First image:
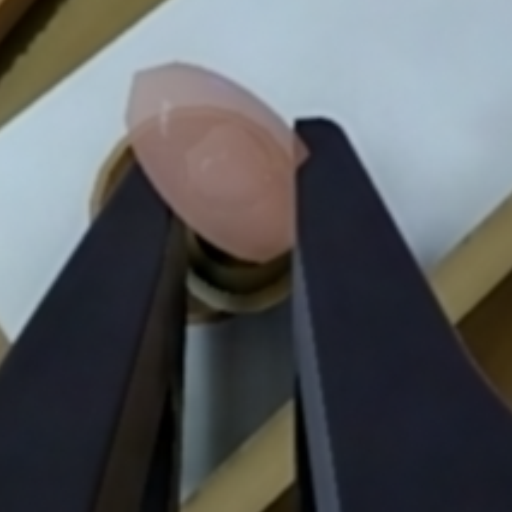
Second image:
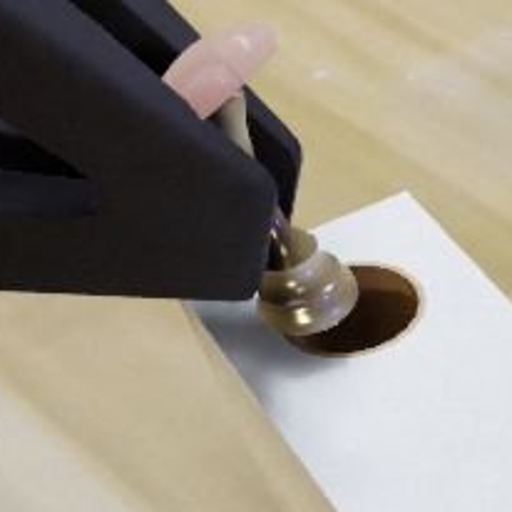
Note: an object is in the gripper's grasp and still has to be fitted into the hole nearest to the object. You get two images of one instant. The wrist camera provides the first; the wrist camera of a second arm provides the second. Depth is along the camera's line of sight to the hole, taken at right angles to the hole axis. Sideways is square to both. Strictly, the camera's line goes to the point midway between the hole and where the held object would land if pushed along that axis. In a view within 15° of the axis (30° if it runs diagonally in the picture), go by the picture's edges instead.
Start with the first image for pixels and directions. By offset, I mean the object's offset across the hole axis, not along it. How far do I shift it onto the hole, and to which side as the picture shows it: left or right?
3.4 mm to the left
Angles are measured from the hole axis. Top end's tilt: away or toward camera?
toward
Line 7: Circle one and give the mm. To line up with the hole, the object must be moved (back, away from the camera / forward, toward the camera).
Back, away from the camera, 3.4 mm
